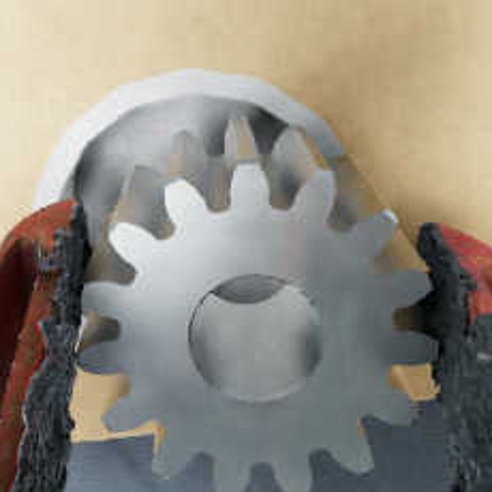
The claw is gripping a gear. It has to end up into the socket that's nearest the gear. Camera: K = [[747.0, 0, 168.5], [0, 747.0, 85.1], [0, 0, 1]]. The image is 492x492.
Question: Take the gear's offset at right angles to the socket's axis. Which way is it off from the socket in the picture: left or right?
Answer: Right
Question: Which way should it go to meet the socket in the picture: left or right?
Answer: Left
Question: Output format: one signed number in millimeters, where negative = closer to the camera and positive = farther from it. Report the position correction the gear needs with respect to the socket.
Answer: -2.4
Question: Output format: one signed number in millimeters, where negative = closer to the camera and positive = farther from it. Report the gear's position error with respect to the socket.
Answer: 2.4
